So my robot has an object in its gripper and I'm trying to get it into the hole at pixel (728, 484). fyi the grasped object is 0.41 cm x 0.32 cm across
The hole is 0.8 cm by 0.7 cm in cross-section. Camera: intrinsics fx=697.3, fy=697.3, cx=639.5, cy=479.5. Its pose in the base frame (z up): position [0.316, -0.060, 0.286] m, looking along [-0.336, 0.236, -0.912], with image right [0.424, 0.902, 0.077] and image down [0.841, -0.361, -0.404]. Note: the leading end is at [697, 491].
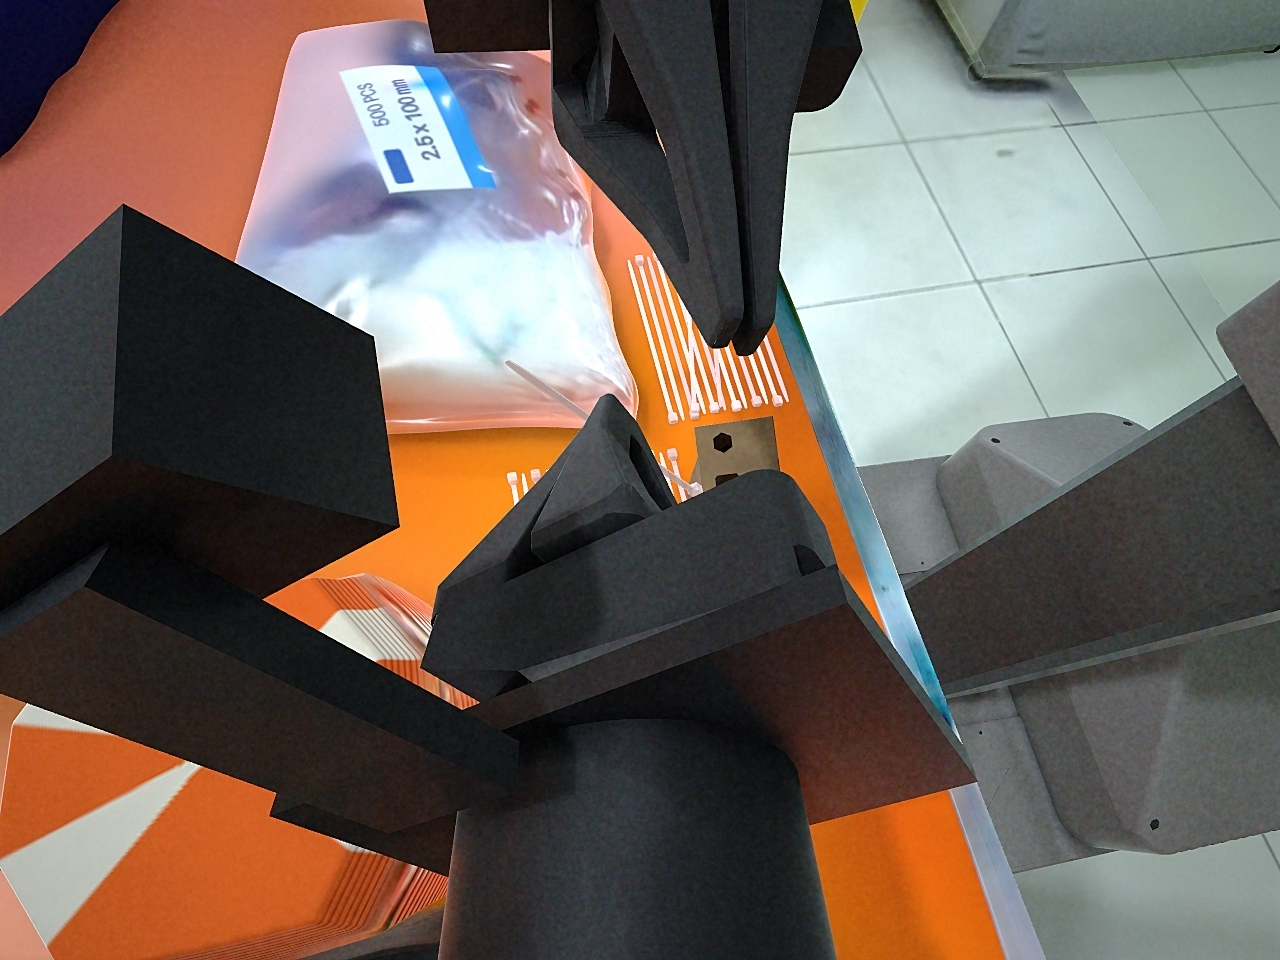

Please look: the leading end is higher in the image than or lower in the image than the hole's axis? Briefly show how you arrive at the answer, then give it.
Leading end at [697, 491], hole at [728, 484]
Gap along the axis ≈ 4.7 mm
Pushed straight in, it lands at [699, 492]
Its miss has a component of 7.5 px down in the image
Scale that way ≈ 3.0 px/mm
Offset = 7.5 / 3.0 = 2.5 mm
Answer: lower
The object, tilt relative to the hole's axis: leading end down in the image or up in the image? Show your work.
Leading end at [697, 491]
50 mm back along its center line: [620, 437]
If it were straight, that would be at [678, 479]
The difference has a component of 45.0 px up in the image
At about 3.79 px/mm, that's 45.0 / 3.79 = 11.9 mm
Its tail end leans asin(11.9 / 50) = 14° that way, so its leading end points down in the image
Answer: down
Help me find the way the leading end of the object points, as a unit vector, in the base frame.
[0.19, 0.52, -0.83]
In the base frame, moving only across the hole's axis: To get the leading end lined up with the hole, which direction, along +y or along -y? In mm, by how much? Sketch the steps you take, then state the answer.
Move right ≈ 9.7 mm, along [0.47, 0.85, 0.24]
Move down in the image ≈ -2.5 mm, along [0.87, -0.38, -0.33]
y: 9.7 × 0.85 + -2.5 × -0.38 = 9.2 mm
Answer: +y, 9.2 mm
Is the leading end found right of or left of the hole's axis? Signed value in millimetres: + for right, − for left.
-9.7
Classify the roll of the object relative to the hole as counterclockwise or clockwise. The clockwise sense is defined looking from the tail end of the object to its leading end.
counterclockwise
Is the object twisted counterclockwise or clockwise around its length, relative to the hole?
counterclockwise
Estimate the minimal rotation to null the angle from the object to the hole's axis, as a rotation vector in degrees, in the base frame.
[-10, 19, 10]
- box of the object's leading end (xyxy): [691, 485, 704, 498]
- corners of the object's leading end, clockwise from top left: [691, 489], [702, 485], [704, 493], [693, 498]
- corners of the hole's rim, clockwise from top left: [714, 475], [738, 472], [741, 493], [717, 496]
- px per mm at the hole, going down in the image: 3.0
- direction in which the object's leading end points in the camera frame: [0.48, 0.31, 0.82]
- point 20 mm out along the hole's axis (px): [724, 479]
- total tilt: 24°
